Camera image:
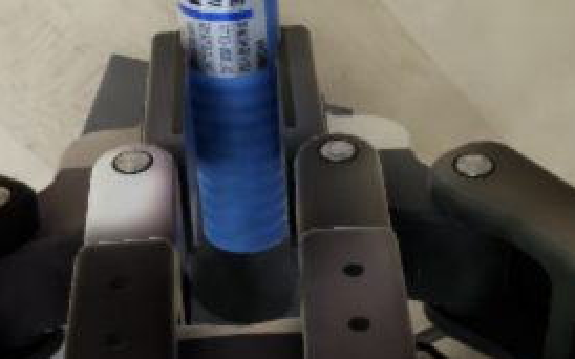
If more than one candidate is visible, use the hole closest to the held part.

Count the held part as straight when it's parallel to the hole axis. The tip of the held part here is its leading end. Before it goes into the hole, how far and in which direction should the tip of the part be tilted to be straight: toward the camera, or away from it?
9° away from the camera

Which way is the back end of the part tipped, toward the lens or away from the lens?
Away from the lens

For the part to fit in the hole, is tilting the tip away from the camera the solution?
Yes

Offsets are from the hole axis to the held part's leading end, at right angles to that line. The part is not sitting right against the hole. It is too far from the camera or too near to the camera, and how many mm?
Too far from the camera, by 8 mm.

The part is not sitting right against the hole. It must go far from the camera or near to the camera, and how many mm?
Near to the camera, by 8 mm.

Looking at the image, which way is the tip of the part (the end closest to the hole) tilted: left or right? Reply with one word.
right

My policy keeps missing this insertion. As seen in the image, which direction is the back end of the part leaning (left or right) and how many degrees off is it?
Left, 16 degrees

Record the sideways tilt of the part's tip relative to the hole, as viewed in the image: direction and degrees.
Right, 16°

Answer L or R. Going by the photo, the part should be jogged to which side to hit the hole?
R

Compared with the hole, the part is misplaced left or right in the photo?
Left
